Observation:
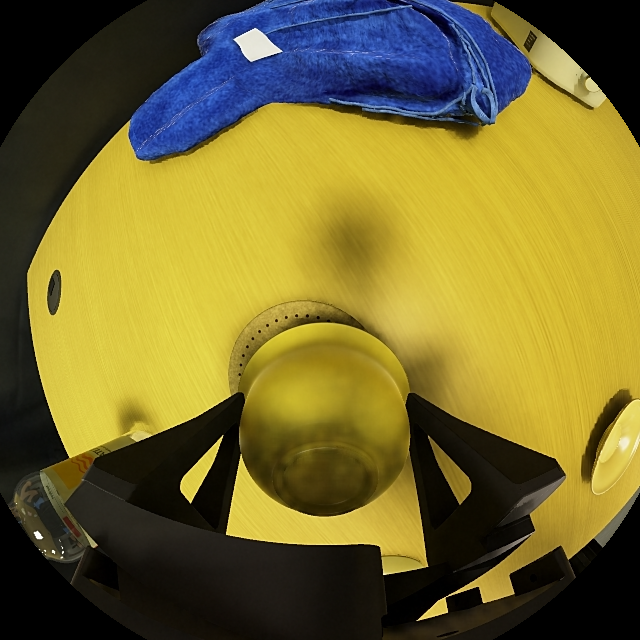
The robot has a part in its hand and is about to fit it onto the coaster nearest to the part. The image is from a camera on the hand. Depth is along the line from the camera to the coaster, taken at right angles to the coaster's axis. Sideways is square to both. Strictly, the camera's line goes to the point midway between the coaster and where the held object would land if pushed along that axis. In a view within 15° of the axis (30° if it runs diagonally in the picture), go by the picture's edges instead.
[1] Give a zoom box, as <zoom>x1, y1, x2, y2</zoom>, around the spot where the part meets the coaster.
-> <zoom>180, 190, 510, 520</zoom>
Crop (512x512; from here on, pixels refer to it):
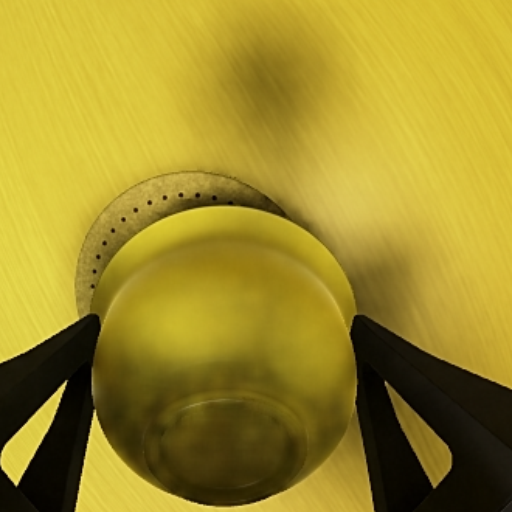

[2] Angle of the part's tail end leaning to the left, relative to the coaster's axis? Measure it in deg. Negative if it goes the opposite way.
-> -10.0

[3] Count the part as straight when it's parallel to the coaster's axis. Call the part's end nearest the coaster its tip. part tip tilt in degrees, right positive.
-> -10.0

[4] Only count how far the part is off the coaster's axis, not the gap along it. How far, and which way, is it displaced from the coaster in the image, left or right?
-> 17.7 mm right

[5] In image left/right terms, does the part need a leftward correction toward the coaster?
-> Yes

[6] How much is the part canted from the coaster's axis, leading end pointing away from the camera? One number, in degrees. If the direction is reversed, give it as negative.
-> -1.5

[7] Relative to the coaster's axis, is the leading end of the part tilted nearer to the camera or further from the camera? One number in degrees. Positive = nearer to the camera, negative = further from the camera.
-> 1.5
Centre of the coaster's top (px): [188, 301]
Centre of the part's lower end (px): [223, 340]
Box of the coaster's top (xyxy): [74, 170, 320, 414]
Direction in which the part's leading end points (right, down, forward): [0.02, -0.10, 0.99]
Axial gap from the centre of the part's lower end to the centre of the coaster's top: 13.8 mm
